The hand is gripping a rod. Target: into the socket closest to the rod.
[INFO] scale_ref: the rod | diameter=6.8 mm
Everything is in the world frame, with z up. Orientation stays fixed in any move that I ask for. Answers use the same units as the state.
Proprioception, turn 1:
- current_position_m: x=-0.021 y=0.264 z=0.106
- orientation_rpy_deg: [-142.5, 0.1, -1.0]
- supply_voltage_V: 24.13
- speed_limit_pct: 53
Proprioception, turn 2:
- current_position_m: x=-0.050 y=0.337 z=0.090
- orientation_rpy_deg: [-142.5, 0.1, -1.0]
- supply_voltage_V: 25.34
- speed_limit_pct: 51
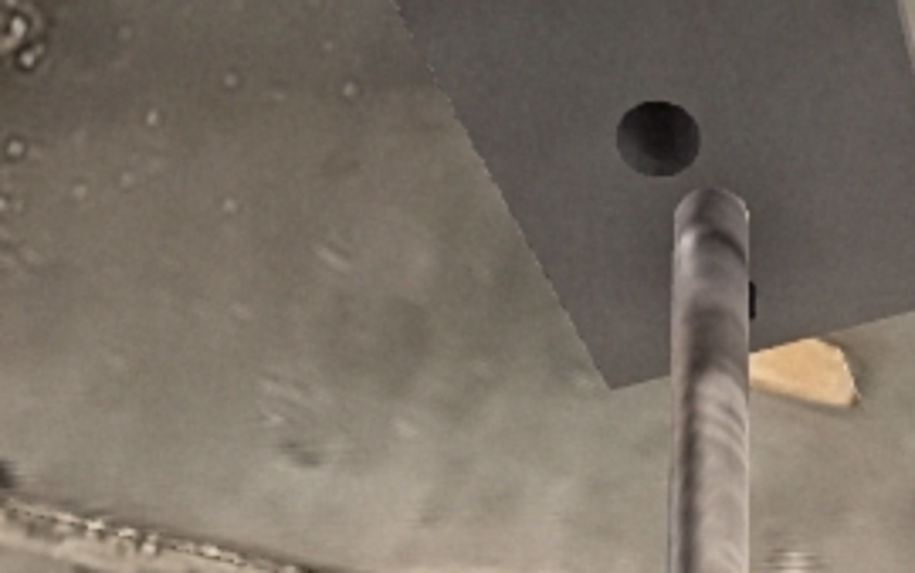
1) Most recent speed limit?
51%
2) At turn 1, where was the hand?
x=-0.021 y=0.264 z=0.106
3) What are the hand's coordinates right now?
x=-0.050 y=0.337 z=0.090
